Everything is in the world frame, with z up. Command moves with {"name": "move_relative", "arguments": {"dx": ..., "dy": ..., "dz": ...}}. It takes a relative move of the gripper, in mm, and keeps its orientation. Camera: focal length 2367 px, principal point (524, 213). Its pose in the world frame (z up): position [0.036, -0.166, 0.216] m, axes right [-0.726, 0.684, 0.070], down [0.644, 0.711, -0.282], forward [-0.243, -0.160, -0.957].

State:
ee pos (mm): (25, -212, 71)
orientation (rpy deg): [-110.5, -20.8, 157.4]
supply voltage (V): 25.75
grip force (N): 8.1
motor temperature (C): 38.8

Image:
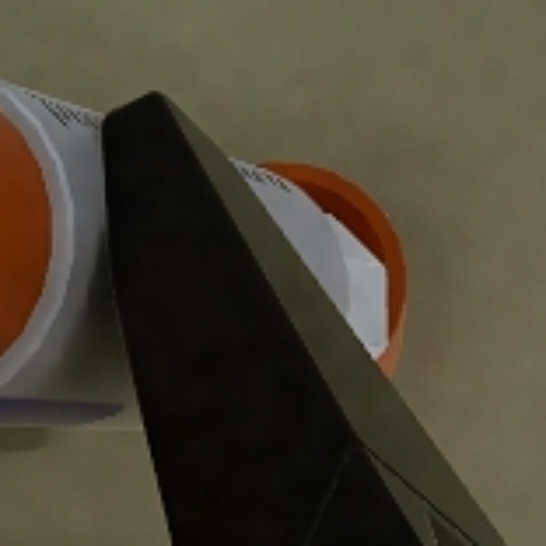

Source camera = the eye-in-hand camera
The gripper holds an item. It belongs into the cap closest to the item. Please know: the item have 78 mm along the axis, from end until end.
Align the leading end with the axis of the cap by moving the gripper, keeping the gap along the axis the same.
{"name": "move_relative", "arguments": {"dx": -2, "dy": -4, "dz": 0}}
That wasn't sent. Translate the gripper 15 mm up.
{"name": "move_relative", "arguments": {"dx": 0, "dy": 0, "dz": 15}}
